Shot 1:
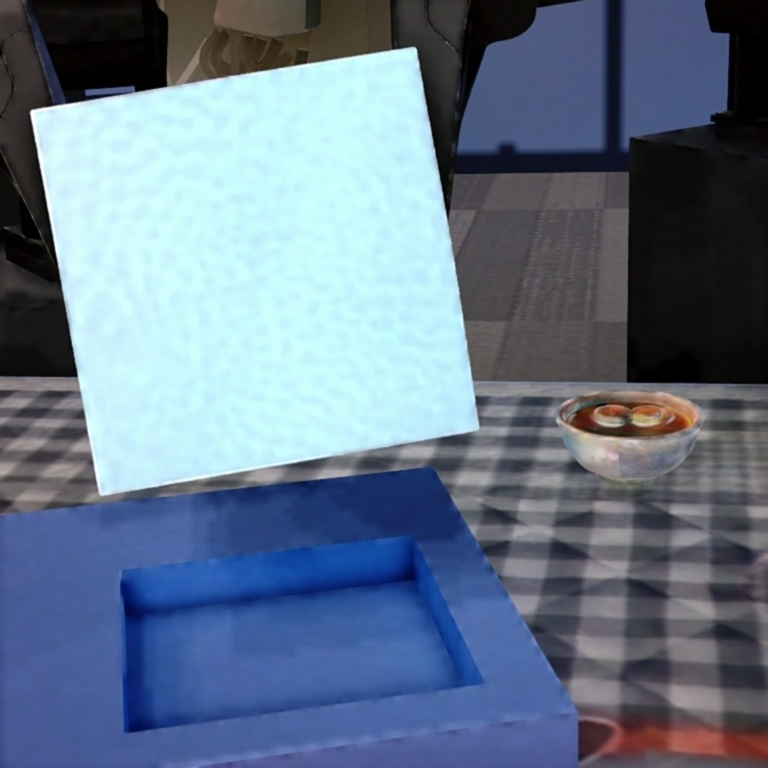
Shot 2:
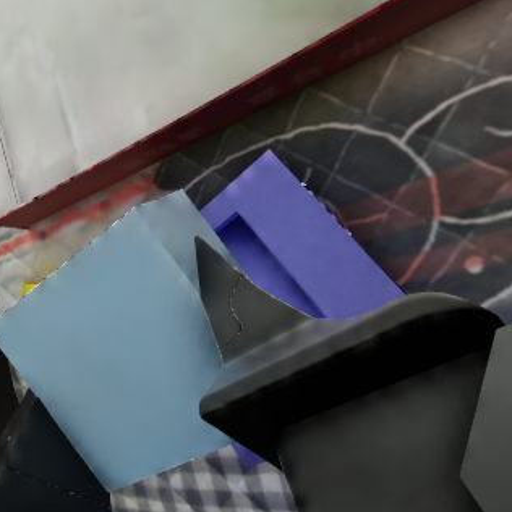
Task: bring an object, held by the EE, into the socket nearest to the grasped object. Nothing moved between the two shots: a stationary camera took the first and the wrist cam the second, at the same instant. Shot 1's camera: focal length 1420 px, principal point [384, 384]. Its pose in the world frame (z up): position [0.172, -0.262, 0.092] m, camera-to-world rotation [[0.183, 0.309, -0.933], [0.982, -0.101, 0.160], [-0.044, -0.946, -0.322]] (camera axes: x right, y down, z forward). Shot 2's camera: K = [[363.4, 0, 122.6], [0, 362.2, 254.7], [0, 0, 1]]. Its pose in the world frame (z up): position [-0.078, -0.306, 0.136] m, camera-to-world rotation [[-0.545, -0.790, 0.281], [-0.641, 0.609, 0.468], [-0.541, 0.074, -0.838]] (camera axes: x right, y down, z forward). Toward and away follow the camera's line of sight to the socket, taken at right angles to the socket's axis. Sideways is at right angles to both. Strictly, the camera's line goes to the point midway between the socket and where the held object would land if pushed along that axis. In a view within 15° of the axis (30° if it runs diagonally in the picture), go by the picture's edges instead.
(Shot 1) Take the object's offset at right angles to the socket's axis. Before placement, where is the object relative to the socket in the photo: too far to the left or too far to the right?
It's too far to the right.
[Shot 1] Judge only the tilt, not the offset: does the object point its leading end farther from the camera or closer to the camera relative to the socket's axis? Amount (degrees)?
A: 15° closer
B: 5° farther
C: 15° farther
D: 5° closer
A
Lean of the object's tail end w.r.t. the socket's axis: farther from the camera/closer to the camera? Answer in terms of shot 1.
Farther
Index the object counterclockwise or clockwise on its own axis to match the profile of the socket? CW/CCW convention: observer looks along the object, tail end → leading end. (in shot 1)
Counterclockwise
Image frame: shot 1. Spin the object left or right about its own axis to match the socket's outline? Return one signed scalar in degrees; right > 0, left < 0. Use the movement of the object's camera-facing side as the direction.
5
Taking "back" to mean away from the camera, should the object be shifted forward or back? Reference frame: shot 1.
back
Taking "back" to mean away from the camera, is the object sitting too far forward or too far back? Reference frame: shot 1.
too far forward
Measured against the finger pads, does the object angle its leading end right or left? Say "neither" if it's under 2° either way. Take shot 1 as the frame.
neither
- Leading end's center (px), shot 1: [291, 443]
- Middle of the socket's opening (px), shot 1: [286, 621]
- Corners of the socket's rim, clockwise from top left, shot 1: [119, 570], [412, 535], [486, 683], [123, 733]
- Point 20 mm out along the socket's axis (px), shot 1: [279, 527]
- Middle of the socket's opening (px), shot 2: [227, 302]
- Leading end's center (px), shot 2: [168, 292]
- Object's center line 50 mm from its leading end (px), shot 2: [130, 351]
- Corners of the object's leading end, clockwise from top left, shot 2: [74, 272], [182, 188], [278, 317], [156, 381]
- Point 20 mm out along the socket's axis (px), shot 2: [213, 310]
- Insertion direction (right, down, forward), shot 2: [0.54, -0.07, 0.84]
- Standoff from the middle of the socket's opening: 42.7 mm
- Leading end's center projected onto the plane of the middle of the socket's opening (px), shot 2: [205, 279]
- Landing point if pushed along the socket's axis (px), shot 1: [306, 659]
